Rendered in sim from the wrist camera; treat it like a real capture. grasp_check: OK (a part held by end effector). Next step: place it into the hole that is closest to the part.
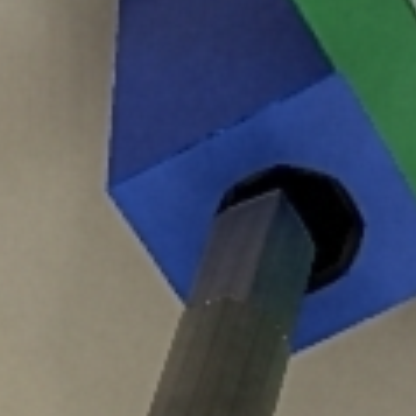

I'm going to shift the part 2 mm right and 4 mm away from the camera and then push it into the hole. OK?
No. Tilt the part's tail end 11.2 degrees right and 3.7 degrees towards the camera, pivoting on its leading end. Then make that move, and slide it straight in.
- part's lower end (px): (269, 219)
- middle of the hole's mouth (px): (287, 232)
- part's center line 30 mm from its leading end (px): (215, 400)
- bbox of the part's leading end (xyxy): [224, 181, 315, 255]
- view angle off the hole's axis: 30.7 degrees
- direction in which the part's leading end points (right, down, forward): [0.19, -0.65, 0.74]
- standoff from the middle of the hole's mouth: 4 mm
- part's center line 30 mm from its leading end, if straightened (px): (277, 384)
